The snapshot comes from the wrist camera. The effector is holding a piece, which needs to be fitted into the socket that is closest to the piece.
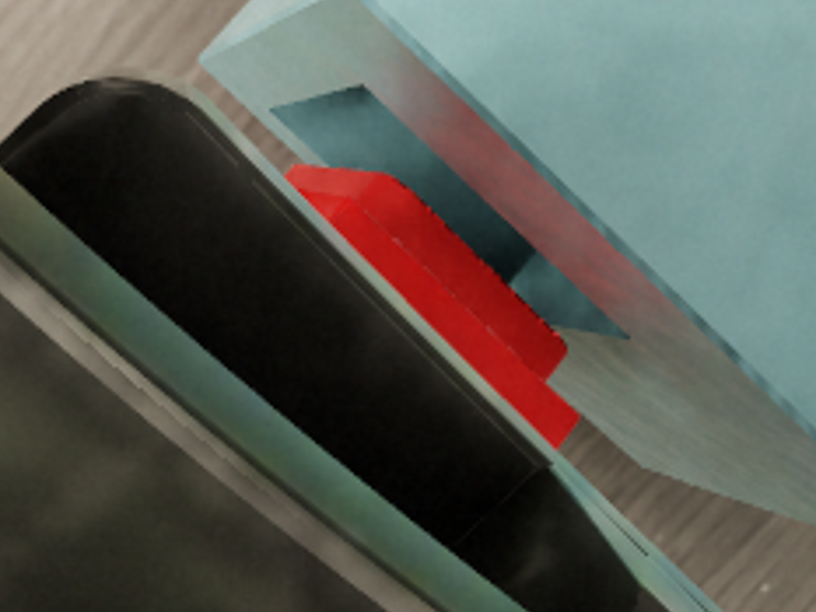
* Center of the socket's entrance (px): [434, 216]
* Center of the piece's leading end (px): [427, 253]
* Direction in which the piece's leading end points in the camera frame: [0.62, -0.71, 0.33]
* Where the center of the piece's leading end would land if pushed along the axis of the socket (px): [445, 231]
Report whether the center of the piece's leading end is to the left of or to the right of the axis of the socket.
Right
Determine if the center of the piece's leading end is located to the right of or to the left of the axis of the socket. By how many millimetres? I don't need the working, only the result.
1.8 mm right
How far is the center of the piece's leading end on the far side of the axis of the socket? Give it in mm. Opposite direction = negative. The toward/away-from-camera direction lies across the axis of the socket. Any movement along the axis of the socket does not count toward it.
2.1
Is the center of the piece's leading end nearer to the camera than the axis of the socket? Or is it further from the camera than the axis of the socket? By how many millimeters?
2.1 mm further
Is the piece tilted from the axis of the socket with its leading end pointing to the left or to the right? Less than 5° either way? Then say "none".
none
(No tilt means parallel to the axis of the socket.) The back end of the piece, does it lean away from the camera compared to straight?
No
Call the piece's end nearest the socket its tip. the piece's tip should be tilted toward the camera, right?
yes
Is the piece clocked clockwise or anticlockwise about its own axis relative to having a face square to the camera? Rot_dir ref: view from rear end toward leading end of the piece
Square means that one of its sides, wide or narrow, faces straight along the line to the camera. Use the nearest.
Clockwise
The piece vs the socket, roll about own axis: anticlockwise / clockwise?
Clockwise
